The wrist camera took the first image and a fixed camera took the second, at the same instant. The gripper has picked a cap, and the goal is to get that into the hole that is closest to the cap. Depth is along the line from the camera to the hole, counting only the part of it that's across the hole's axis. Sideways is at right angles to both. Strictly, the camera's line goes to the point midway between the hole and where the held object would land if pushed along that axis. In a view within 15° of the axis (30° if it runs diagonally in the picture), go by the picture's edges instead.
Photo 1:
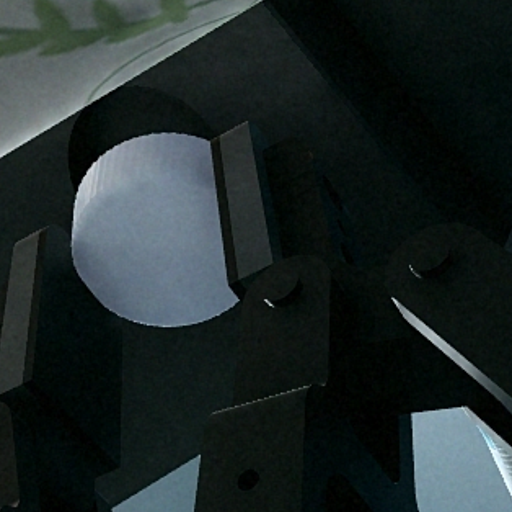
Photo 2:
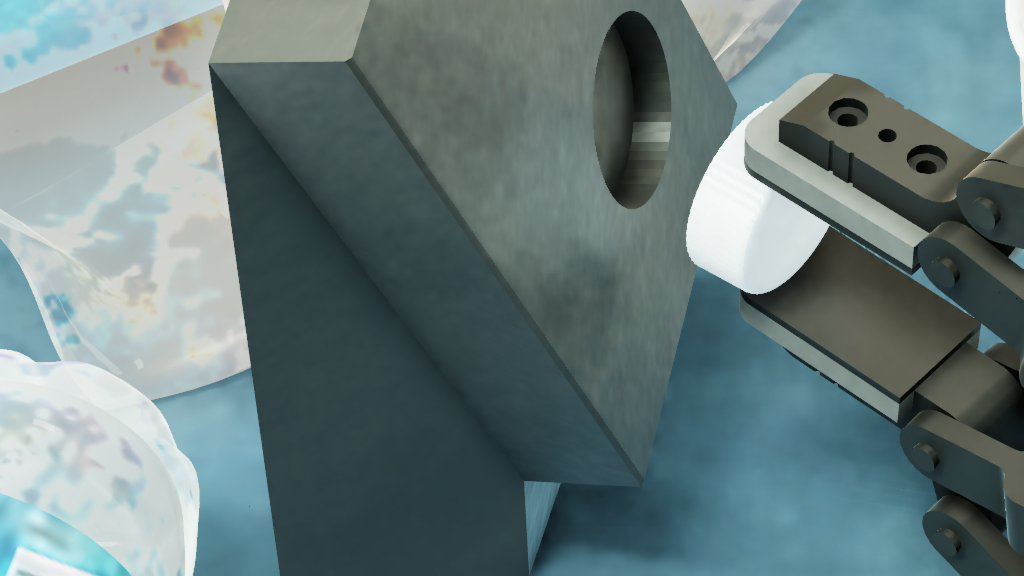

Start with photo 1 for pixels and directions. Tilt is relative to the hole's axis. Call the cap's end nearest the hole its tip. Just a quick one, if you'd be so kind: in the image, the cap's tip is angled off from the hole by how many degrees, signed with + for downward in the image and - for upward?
-24°

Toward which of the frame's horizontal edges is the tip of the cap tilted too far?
Toward the top edge

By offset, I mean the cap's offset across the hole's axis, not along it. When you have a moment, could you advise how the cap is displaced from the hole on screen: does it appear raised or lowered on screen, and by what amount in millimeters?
Lowered, 7.9 mm

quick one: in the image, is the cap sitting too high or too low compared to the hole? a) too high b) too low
b

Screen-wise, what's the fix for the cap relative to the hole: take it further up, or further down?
Take it further up on the screen.

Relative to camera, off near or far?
Near

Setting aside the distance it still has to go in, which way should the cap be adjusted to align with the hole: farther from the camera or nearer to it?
Farther

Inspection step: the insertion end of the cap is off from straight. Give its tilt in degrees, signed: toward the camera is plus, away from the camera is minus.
-11°
